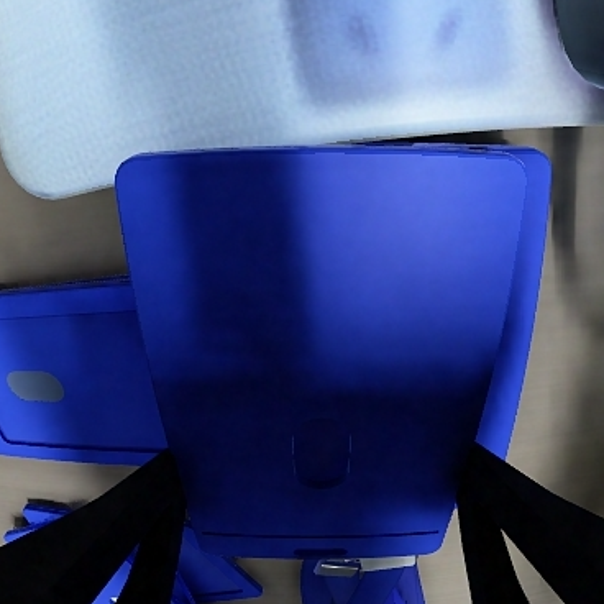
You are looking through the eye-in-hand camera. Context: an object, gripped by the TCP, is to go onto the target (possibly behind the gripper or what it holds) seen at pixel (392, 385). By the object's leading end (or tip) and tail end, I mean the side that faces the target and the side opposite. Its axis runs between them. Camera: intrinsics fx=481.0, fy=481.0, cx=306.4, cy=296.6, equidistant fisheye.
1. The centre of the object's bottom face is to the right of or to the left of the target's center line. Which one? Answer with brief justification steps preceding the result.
Leading end at [321, 409], target at [392, 385]
Gap along the axis ≈ 12.7 mm
Pushed straight on, it lands at [321, 373]
Its miss has a component of 69.1 px left
Scale that way ≈ 4.22 px/mm
Offset = 69.1 / 4.22 = 16.4 mm
So: Left

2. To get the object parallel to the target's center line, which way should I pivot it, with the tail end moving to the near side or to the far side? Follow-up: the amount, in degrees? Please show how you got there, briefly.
If it were straight, the object would be seen about 42° from end-on
It's seen about 41° from end-on
Its tail end leans 42 - 41 = 1° to the near side, so its leading end points to the far side
So: 1° to the far side

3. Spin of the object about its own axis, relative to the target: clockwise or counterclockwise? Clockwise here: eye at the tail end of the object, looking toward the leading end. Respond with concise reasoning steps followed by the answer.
Across its leading end, its midline runs from [164, 406] to [477, 404]
Matched to the target, that would run from [167, 416] to [479, 394]
So it's rolled about 5° clockwise
So: Clockwise

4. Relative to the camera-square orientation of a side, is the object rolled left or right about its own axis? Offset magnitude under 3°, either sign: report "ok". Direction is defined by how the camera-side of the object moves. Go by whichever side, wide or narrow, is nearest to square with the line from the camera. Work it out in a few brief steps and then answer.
Across its leading end, its midline runs from [164, 406] to [477, 404]
Square to the camera, that would run from [165, 408] to [477, 402]
So it's rolled about 1° right
So: ok

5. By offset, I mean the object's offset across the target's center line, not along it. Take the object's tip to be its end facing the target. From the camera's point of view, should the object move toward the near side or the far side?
Toward the far side.

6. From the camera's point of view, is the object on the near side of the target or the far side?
The near side.

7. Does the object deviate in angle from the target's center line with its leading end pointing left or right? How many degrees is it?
1° left

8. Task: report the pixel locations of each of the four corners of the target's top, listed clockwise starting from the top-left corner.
[204, 170], [555, 148], [495, 504], [279, 523]

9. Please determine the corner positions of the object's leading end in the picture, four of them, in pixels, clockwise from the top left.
[119, 153], [522, 152], [436, 542], [202, 543]

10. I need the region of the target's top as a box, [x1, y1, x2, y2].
[204, 148, 555, 523]

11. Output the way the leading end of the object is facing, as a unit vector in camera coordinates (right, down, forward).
[0.01, -0.47, 0.88]

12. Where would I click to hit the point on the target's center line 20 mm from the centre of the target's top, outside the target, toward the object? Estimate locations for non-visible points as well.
[402, 445]

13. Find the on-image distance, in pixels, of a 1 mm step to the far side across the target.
3.2

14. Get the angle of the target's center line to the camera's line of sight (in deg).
40
